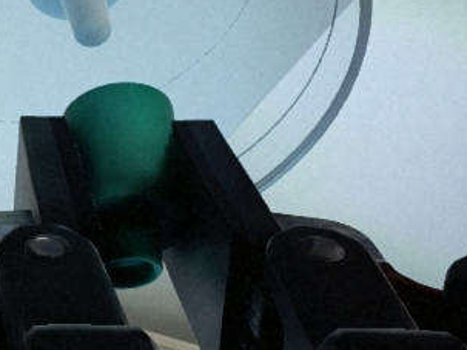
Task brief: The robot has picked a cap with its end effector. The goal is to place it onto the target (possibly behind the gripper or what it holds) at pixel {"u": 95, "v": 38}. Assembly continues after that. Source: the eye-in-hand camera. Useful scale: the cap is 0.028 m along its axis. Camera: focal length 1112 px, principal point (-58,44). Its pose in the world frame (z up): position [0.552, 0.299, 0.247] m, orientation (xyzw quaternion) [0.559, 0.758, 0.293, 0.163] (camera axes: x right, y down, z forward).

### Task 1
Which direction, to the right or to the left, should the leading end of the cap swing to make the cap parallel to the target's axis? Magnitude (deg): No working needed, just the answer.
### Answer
10 deg left
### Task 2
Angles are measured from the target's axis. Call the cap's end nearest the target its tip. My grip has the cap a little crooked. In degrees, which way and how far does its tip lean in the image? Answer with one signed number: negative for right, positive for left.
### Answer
-10°
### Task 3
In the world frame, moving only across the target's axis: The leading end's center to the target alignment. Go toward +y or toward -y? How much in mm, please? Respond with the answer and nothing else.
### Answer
4.5 mm -y
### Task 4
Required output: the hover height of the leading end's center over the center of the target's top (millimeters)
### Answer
9.3
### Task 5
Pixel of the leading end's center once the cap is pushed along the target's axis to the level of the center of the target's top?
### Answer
(104,74)
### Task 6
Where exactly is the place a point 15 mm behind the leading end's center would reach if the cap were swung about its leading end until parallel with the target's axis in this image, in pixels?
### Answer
(136,183)
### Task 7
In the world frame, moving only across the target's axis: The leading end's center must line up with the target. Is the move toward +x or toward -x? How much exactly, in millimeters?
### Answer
6.5 mm -x
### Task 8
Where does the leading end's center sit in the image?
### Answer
(115,113)
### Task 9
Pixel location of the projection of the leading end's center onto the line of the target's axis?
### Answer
(106,77)
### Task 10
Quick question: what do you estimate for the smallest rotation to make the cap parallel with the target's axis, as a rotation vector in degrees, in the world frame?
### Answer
[-3, -13, 0]
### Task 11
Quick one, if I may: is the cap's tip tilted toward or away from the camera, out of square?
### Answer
Toward
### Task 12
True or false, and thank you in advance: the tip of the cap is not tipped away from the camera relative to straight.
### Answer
True
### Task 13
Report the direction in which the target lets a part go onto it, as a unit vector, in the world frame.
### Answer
[0.00, 0.00, -1.00]
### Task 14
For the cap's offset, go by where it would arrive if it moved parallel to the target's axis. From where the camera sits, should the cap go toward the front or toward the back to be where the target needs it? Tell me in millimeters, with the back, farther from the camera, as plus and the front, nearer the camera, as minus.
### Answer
-7.9 mm
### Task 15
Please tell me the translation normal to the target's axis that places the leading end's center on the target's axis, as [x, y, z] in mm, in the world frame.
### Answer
[-6.5, -4.5, 0.0]
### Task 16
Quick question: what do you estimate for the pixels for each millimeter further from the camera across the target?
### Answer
4.8
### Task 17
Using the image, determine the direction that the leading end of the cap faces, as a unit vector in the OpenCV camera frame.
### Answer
[0.04, -0.77, 0.63]
